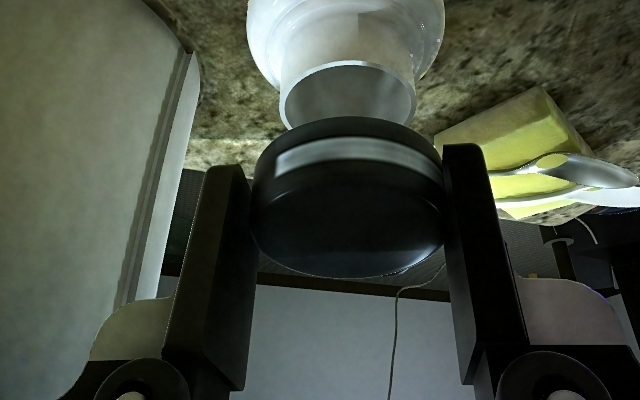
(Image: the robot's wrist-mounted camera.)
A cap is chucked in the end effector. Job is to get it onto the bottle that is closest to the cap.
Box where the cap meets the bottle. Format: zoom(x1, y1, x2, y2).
zoom(170, 60, 460, 350)
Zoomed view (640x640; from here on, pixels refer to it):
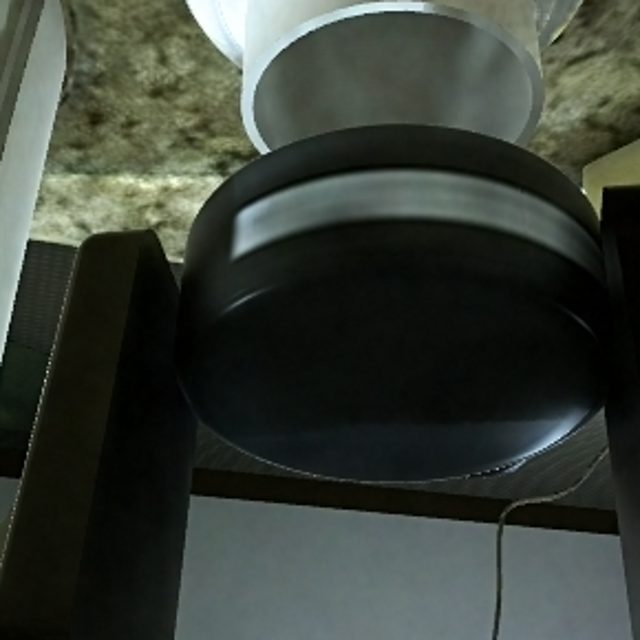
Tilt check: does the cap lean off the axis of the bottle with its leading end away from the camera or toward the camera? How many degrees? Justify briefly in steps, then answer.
If it were straight, the cap would be seen about 60° from end-on
It's seen about 53° from end-on
Its tail end leans 60 - 53 = 7° toward the camera, so its leading end points away from the camera
Final answer: away, 7°
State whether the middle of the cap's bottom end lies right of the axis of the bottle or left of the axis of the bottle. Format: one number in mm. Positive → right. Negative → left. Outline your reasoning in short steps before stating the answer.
Leading end at (392, 269), bottle at (391, 113)
Gap along the axis ≈ 18.1 mm
Pushed straight on, it lands at (387, 123)
Its miss has a component of 4.5 px left
Scale that way ≈ 9.46 px/mm
Offset = 4.5 / 9.46 = 0.5 mm
Final answer: -0.5
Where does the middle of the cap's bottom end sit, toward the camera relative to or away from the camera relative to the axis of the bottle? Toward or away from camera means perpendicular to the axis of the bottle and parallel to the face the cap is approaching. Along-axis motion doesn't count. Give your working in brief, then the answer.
Leading end at (392, 269), bottle at (391, 113)
Gap along the axis ≈ 18.1 mm
Pushed straight on, it lands at (387, 123)
Its miss has a component of 9.4 px away from the camera
Scale that way ≈ 6.07 px/mm
Offset = 9.4 / 6.07 = 1.5 mm
Final answer: away
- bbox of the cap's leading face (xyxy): [185, 120, 602, 374]
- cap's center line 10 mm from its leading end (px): (394, 356)
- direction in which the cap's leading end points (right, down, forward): [0.01, -0.82, 0.57]
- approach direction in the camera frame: [0.00, -0.88, 0.47]
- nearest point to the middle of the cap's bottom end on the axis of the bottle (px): (397, 261)
